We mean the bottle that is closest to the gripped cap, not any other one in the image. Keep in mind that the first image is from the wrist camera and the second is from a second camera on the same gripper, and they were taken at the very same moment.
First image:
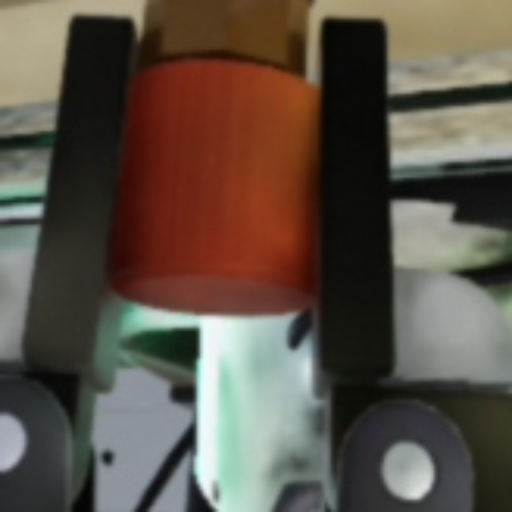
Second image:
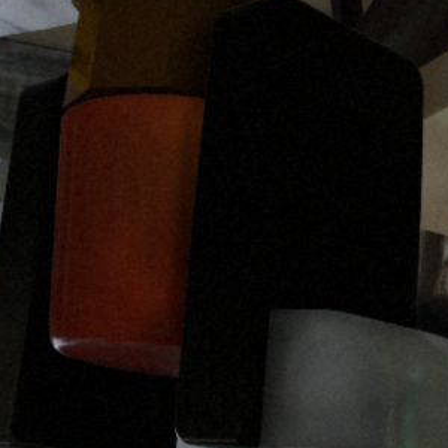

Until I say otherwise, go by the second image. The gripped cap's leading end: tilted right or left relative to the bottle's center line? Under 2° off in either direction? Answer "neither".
neither

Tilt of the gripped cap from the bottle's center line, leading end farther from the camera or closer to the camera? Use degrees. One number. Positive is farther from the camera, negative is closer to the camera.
-1

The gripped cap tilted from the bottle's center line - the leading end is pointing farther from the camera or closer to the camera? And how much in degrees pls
closer, 1°

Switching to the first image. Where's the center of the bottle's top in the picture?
(221, 85)

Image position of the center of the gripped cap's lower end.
(228, 99)

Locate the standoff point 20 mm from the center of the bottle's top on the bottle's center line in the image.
(206, 268)

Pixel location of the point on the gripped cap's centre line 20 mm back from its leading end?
(214, 282)

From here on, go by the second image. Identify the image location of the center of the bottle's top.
(163, 122)

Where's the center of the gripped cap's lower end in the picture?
(184, 135)

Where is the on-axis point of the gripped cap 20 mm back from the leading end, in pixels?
(159, 346)

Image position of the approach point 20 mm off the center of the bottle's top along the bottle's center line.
(132, 332)

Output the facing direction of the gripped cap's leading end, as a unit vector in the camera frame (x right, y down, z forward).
[0.13, -0.95, 0.29]

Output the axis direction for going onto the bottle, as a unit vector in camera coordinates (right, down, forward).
[0.15, -0.94, 0.30]

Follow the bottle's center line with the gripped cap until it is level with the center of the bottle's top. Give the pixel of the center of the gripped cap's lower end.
(185, 128)

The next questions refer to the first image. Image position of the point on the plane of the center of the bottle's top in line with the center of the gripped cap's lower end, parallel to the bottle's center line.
(228, 93)
